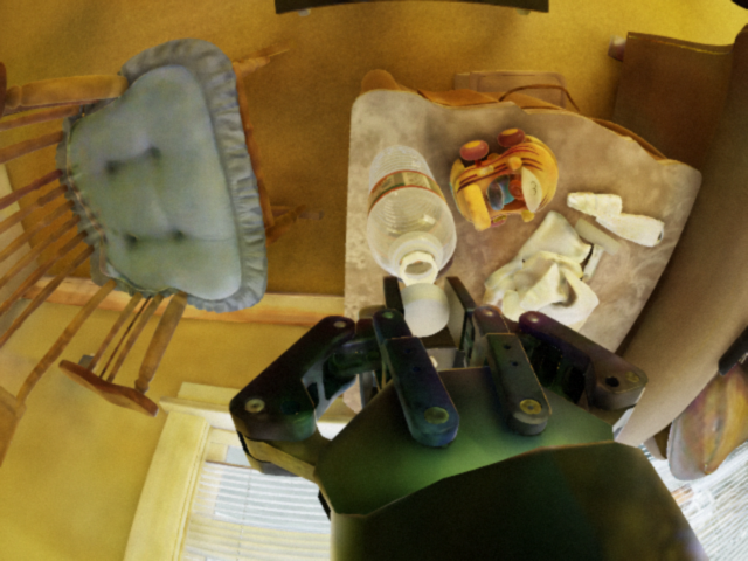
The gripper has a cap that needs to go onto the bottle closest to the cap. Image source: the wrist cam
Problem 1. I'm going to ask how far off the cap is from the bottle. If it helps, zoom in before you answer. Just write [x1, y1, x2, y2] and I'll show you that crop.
[360, 210, 510, 360]
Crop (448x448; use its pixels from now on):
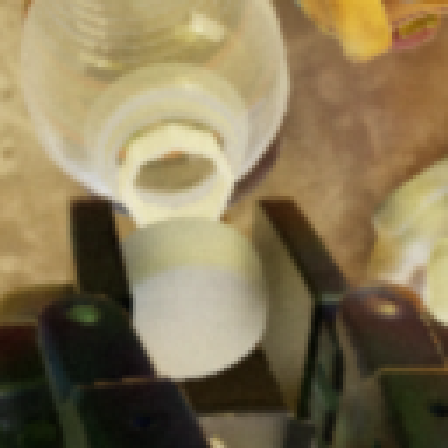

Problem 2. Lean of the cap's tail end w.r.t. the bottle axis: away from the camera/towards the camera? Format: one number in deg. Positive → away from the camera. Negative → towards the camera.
-1

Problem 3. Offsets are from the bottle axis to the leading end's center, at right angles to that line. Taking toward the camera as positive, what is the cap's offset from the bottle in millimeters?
6 mm

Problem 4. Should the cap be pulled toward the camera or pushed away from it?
pushed

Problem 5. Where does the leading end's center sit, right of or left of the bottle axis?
Left

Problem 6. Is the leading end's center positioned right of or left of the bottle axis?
Left
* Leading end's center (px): (180, 281)
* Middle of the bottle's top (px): (178, 191)
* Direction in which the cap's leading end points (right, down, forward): [-0.02, -0.58, 0.82]
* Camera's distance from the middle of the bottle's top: 20.5 cm
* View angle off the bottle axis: 37 deg
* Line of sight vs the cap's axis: 40 deg
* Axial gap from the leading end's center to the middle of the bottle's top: 33 mm
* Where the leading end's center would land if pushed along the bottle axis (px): (161, 171)
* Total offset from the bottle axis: 6 mm
